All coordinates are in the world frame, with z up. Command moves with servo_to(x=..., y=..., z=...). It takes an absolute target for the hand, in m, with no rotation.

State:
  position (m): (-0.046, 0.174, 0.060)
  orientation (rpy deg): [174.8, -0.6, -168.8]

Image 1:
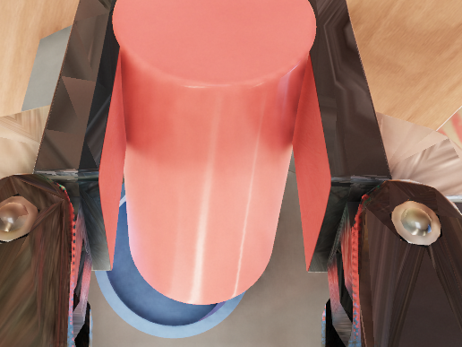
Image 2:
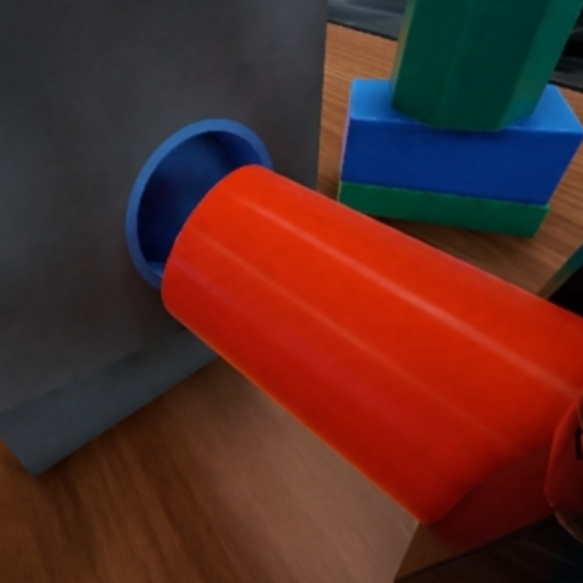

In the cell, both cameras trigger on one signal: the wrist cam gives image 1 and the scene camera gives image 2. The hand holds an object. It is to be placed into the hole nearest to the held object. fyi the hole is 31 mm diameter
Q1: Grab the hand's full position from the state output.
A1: (-0.046, 0.174, 0.060)
